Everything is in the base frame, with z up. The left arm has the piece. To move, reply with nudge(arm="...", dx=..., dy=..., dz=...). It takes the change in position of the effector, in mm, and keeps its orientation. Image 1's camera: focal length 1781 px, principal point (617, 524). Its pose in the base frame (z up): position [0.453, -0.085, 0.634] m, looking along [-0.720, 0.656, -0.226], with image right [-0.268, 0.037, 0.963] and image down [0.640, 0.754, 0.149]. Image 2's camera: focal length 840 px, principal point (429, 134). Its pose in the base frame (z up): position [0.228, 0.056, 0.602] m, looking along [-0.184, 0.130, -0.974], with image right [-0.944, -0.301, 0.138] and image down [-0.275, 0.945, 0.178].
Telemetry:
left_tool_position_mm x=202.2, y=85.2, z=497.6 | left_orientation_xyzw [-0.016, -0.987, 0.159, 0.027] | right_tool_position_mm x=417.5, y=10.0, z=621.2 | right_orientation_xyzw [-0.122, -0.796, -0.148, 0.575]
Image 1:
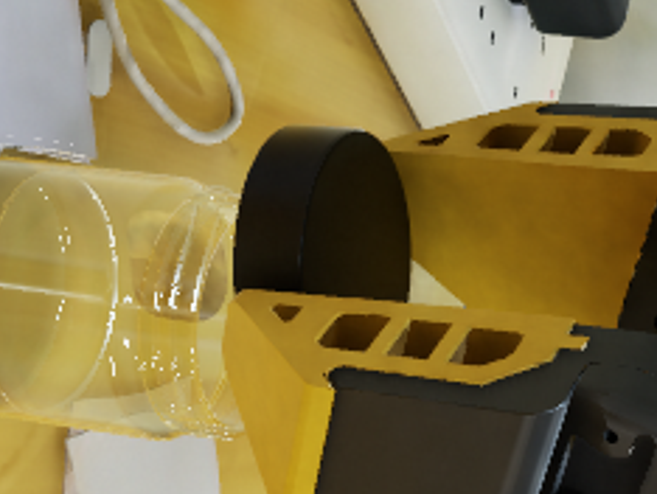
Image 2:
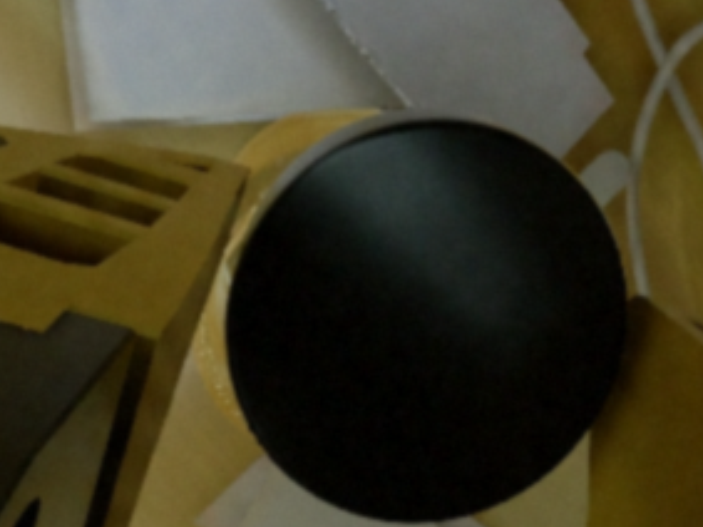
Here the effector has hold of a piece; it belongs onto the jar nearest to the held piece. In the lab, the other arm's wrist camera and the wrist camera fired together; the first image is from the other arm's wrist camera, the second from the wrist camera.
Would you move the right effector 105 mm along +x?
nudge(arm="right", dx=105.0, dy=0.0, dz=0.0)
